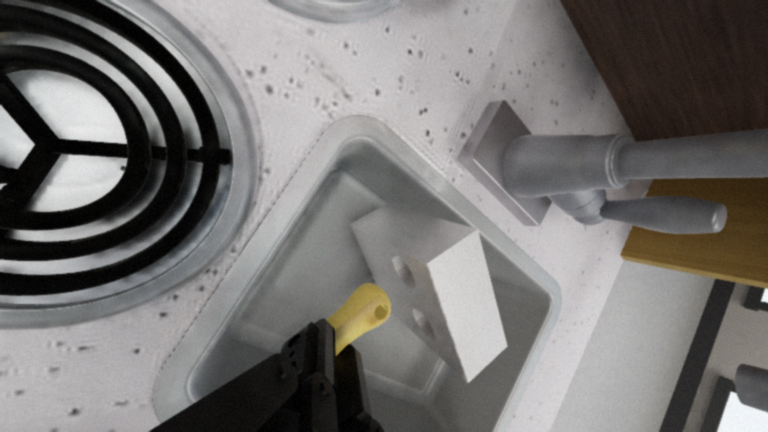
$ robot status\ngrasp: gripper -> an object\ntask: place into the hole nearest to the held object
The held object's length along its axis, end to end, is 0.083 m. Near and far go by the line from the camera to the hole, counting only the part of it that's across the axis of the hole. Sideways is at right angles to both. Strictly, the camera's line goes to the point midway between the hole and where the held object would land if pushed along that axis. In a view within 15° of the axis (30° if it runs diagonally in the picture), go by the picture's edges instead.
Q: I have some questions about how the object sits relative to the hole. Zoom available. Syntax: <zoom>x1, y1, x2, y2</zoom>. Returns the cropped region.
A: <zoom>290, 210, 440, 360</zoom>
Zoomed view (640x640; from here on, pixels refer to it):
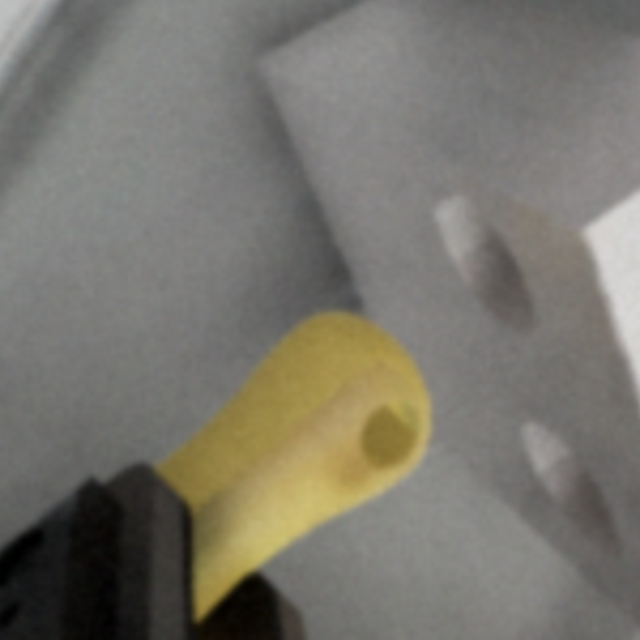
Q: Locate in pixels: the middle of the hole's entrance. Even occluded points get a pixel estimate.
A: (482, 261)
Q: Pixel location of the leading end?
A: (405, 352)
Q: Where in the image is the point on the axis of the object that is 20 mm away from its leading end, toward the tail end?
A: (280, 456)
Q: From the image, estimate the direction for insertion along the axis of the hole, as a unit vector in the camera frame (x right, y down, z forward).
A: [0.81, -0.46, 0.36]
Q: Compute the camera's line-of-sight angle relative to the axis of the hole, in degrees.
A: 72
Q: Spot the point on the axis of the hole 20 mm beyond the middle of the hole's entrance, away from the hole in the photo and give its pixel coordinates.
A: (367, 337)
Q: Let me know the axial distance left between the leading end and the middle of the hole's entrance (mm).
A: 20
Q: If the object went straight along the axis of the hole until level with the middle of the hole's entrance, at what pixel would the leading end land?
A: (524, 271)
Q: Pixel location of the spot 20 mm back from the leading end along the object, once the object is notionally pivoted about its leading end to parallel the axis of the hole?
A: (272, 443)
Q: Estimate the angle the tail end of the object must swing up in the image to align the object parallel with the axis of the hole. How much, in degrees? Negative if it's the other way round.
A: 5
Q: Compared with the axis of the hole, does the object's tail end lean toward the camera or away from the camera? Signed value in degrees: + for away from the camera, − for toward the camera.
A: 5
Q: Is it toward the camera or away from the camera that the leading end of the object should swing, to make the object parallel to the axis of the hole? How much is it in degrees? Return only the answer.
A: 5° away
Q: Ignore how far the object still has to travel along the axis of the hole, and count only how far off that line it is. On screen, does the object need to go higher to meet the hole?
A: Yes
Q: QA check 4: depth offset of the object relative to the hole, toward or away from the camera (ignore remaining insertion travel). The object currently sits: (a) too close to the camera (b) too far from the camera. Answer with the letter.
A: a
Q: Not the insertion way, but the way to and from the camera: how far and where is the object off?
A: 13 mm too close to the camera
